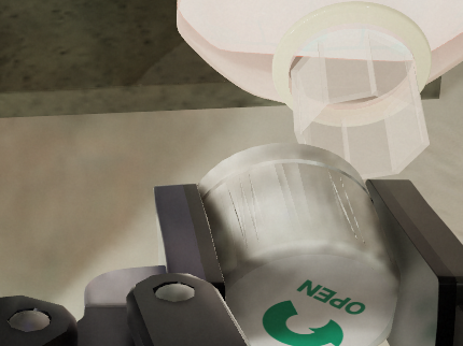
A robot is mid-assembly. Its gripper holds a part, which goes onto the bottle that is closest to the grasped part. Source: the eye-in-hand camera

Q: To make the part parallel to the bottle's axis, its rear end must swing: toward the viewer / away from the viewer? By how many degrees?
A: 6° away
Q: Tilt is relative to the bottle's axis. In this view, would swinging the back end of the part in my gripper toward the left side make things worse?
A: No
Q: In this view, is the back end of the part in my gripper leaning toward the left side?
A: No
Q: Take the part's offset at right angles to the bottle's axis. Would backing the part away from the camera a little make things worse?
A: No
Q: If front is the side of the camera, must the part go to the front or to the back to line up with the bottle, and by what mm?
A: To the back, 9.8 mm.
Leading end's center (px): [274, 211]
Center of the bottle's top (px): [361, 138]
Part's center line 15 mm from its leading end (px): [290, 275]
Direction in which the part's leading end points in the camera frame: [0.02, -0.58, 0.81]
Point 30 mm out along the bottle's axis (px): [377, 262]
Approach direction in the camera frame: [0.14, -0.68, 0.72]
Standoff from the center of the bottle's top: 26.0 mm
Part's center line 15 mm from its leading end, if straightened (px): [277, 283]
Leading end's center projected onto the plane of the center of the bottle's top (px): [271, 107]
